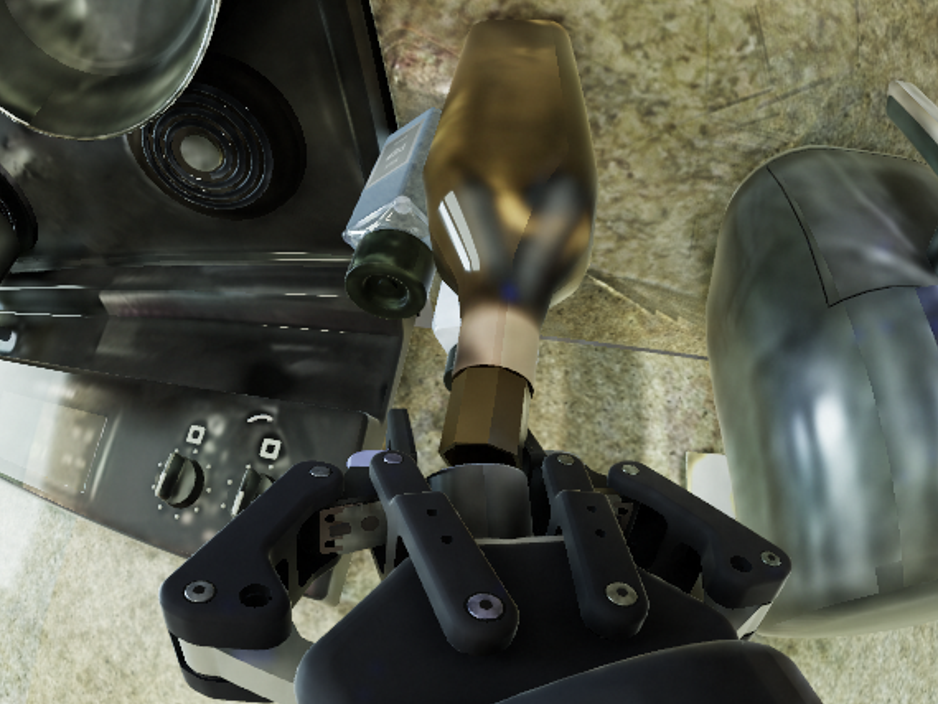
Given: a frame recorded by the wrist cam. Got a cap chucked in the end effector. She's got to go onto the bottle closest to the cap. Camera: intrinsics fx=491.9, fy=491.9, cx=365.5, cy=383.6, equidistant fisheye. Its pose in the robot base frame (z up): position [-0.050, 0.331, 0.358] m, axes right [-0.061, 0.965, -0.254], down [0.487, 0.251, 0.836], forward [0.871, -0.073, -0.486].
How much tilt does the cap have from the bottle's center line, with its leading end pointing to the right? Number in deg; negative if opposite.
-14
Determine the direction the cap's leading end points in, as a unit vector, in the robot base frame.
[0.03, -0.23, -0.97]
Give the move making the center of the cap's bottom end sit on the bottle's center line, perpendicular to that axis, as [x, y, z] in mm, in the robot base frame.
[2.7, 1.7, 0.0]
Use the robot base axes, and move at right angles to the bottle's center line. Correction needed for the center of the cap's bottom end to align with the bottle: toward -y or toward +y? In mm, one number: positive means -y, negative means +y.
-1.7
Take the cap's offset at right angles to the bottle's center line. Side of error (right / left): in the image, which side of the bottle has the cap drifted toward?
Left
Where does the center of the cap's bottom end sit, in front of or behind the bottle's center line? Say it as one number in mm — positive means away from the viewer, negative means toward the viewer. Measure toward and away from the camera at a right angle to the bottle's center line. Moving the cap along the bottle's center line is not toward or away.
-3.0
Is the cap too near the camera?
Yes
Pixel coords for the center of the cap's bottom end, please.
(473, 481)
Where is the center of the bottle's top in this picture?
(480, 461)
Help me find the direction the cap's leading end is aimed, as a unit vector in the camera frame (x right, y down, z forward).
[0.02, -0.86, 0.52]
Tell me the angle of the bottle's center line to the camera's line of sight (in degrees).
67
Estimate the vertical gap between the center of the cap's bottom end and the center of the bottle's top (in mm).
7.8
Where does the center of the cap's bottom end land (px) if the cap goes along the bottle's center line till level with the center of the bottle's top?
(477, 456)
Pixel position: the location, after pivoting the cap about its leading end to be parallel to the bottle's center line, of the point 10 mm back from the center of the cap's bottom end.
(466, 514)
